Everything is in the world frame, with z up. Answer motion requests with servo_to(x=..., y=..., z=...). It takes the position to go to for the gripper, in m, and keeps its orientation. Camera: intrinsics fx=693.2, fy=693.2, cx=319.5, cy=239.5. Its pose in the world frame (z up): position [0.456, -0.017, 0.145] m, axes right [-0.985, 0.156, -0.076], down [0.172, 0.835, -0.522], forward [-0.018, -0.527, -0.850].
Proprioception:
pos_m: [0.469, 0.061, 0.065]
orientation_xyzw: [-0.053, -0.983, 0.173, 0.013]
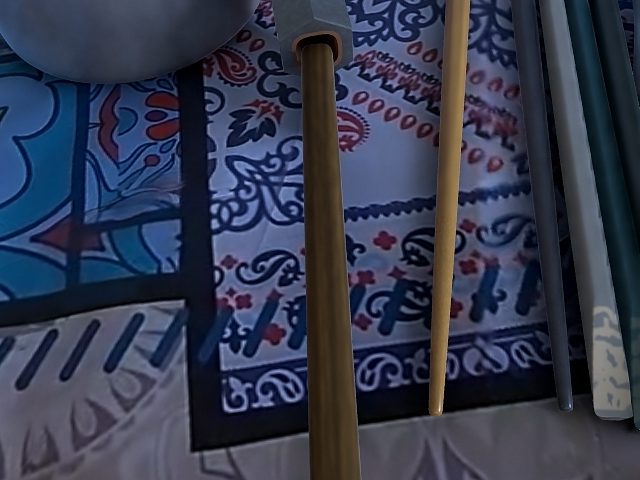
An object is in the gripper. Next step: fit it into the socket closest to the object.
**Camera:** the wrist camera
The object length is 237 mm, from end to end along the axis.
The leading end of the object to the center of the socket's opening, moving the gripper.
servo_to(x=0.469, y=0.060, z=0.066)
